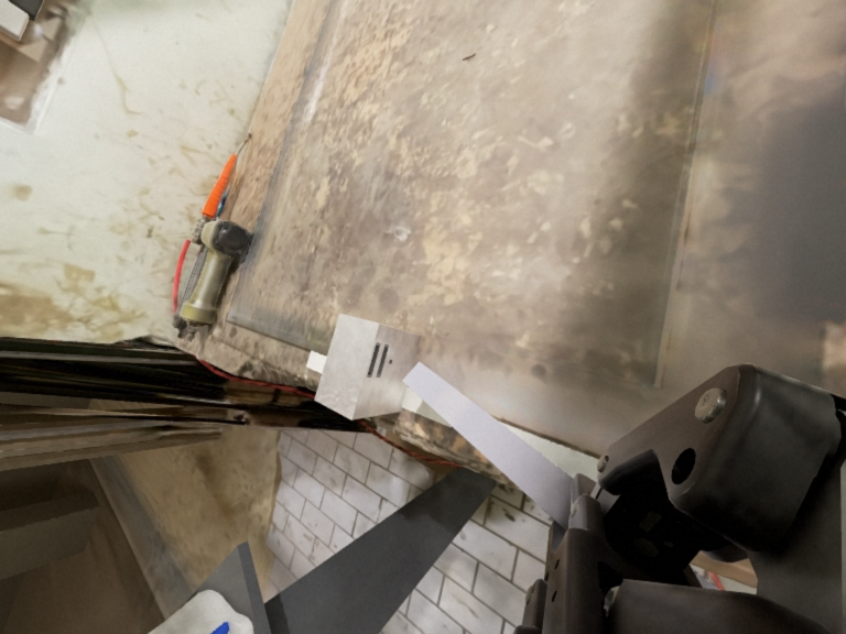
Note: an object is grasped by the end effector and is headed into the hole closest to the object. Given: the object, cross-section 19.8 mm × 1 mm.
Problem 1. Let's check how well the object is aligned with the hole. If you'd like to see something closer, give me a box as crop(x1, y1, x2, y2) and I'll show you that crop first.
crop(350, 290, 510, 450)
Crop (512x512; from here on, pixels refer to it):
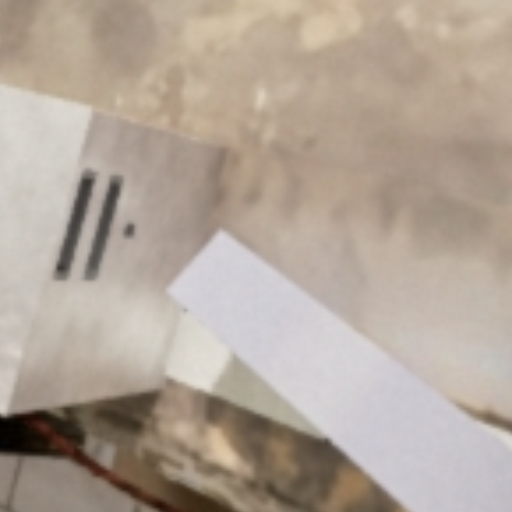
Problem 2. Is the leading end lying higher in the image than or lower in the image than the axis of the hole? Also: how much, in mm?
0.4 mm lower
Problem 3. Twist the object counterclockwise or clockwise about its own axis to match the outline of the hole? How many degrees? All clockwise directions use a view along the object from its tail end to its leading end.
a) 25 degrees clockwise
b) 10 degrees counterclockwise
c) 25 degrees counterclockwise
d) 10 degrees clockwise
c
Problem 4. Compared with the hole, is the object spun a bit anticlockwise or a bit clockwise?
clockwise
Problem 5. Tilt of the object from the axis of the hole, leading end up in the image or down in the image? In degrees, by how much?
15 degrees up
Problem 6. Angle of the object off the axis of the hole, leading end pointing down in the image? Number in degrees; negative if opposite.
-15
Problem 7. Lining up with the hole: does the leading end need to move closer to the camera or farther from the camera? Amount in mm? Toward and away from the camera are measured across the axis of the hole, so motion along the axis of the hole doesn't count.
0.0 mm
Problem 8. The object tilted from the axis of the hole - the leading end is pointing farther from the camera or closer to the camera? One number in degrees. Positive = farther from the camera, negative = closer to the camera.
13
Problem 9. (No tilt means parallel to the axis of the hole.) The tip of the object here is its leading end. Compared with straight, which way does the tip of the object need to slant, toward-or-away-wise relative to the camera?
Toward the camera
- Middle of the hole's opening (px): x=103, y=227
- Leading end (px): x=194, y=260
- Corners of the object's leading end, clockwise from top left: x=220, y=229, x=222, y=231, x=167, y=292, x=165, y=290
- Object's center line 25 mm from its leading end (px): x=259, y=314
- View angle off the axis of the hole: 53 degrees
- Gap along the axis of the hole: 29.0 mm
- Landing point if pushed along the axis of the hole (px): x=103, y=229
